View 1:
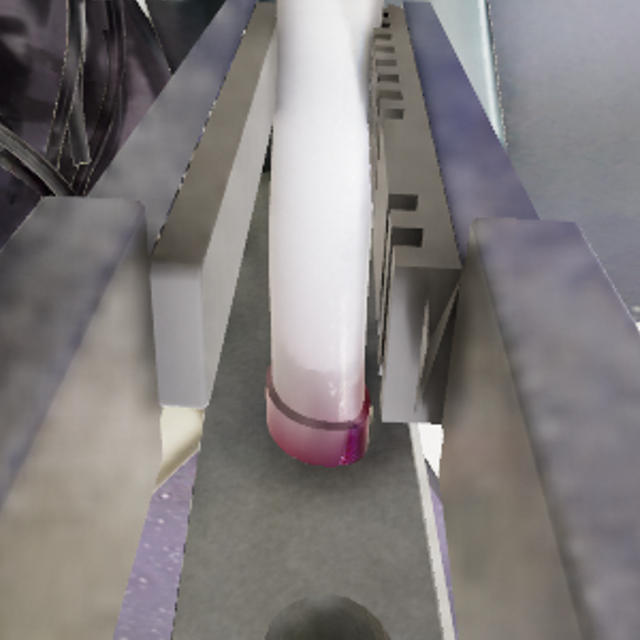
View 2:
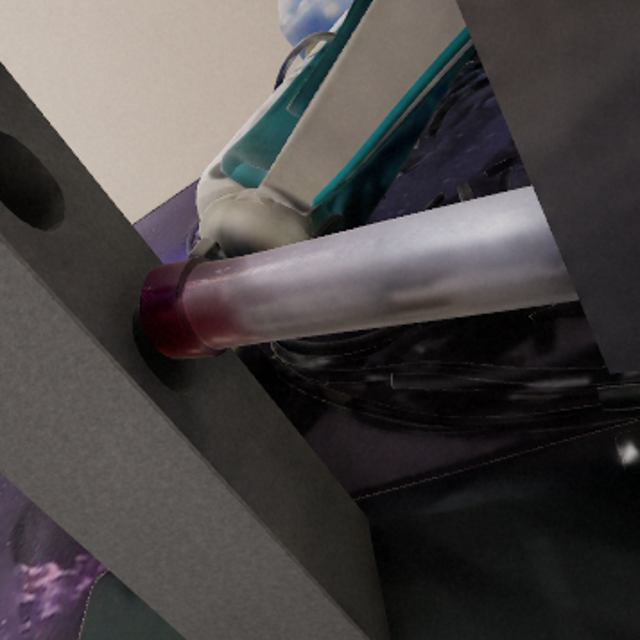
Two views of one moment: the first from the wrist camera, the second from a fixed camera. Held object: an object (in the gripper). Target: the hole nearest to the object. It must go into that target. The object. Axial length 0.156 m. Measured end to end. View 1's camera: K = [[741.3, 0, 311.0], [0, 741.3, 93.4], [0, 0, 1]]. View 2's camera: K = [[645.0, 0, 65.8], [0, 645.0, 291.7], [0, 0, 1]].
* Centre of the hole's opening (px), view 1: (322, 416)
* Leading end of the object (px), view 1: (316, 426)
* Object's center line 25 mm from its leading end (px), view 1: (323, 273)
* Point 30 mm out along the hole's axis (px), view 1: (275, 262)
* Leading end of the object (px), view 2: (169, 312)
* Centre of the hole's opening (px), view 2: (166, 347)
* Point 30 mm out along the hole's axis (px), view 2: (356, 262)
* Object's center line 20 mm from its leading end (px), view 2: (302, 290)
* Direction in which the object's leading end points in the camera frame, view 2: [-0.76, 0.17, 0.63]
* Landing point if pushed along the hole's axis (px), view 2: (146, 324)
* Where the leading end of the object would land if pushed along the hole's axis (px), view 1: (323, 447)
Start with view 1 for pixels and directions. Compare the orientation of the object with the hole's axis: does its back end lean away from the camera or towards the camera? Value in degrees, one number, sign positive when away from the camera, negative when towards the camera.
4
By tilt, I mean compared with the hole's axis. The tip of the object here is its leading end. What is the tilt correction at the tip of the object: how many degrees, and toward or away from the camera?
4° away from the camera
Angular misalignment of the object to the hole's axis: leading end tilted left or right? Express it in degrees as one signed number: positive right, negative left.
-16
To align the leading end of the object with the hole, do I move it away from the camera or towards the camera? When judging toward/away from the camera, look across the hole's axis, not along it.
Away
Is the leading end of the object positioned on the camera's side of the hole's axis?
Yes
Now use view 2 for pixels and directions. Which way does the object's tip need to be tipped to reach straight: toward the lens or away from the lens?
Toward the lens, by 8°.
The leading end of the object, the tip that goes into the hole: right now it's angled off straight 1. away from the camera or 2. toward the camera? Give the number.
1
